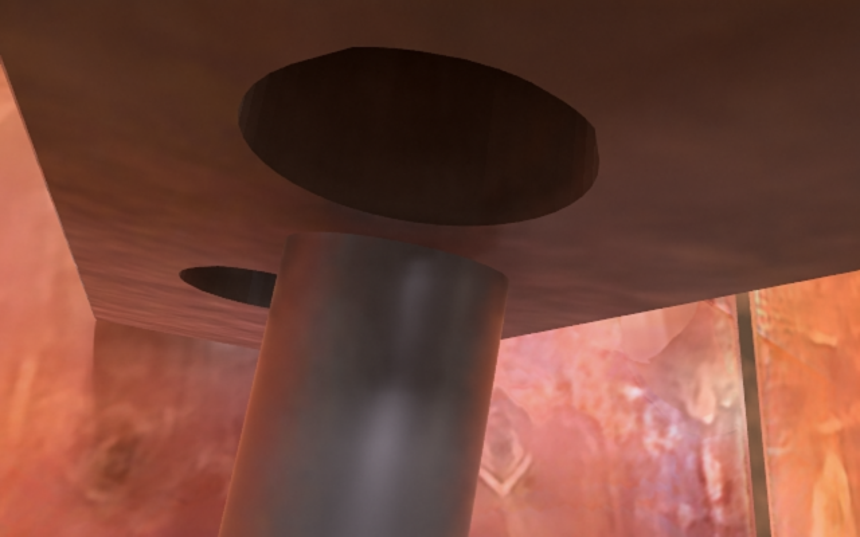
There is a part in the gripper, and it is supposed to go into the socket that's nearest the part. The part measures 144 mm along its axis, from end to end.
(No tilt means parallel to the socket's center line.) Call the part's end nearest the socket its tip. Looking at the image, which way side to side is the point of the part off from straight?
Right
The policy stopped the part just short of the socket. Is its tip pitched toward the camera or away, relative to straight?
Its tip is pitched toward the camera.
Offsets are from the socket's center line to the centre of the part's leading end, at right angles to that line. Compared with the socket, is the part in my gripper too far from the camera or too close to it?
It's too far from the camera.
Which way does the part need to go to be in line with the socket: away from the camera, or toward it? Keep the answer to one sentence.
It needs to go toward the camera.
